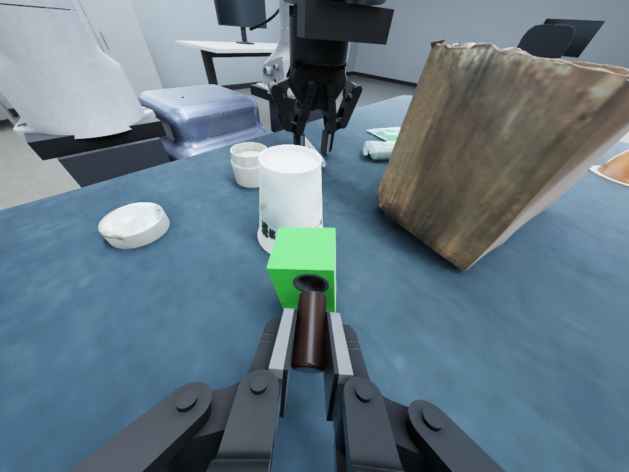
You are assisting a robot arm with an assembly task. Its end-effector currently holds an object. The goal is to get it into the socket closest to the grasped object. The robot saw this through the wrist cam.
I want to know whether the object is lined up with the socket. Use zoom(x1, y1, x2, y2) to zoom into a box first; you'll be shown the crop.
zoom(240, 260, 390, 410)
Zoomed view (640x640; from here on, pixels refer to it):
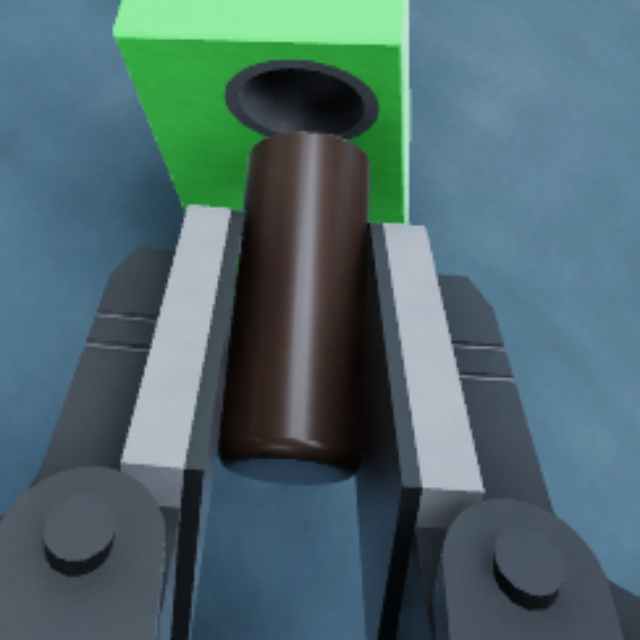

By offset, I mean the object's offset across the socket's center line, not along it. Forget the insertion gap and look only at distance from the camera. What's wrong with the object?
Too far from the camera.

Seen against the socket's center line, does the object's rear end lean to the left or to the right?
right

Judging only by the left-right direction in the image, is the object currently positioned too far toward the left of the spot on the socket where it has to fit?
No

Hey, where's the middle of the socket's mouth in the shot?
(301, 104)

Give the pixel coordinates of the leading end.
(309, 160)

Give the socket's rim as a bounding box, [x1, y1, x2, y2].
[238, 68, 363, 137]

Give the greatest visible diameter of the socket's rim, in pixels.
126 px

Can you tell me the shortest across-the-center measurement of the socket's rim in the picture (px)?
68 px

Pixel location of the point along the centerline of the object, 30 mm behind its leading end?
(291, 425)

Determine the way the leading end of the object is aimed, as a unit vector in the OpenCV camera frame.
[0.06, -0.72, 0.69]

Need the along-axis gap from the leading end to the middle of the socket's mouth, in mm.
6.9 mm

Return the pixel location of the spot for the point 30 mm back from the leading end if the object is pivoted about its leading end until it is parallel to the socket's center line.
(280, 423)

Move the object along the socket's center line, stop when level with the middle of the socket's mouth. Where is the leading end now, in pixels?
(314, 113)
